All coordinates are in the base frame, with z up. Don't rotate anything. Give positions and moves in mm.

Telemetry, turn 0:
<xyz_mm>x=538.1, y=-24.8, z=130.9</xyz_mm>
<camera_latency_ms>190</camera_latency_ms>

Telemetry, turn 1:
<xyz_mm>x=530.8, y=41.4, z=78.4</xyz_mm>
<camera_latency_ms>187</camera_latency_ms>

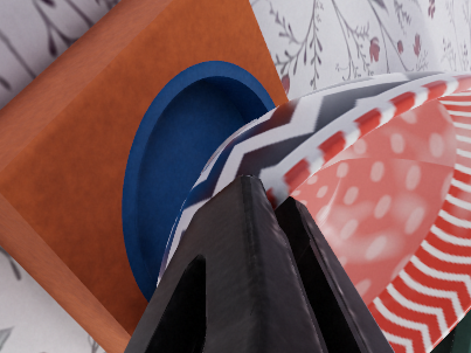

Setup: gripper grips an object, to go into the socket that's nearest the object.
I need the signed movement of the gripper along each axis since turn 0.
x=-7.3, y=66.2, z=-52.5
